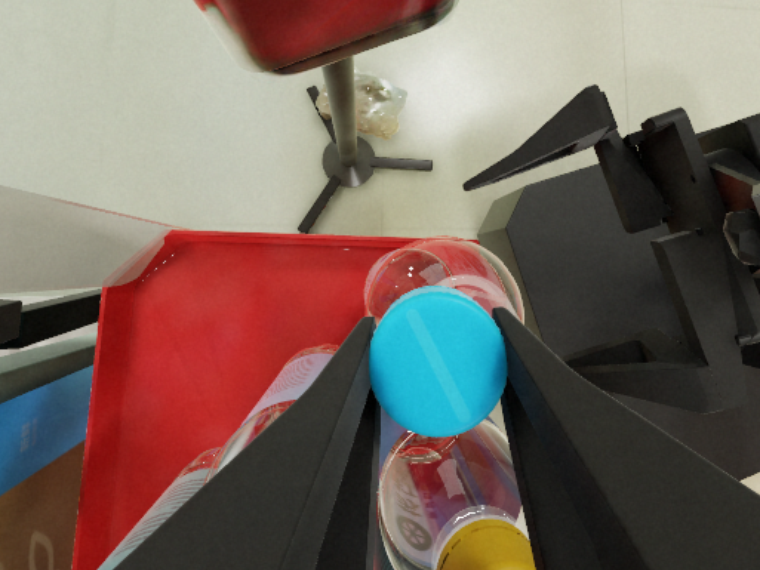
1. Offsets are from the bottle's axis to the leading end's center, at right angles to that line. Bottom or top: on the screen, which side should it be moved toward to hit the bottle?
top
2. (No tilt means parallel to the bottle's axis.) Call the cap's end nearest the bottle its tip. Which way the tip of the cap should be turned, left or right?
It should be turned to the left.
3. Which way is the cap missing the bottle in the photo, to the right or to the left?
It's missing it to the left.
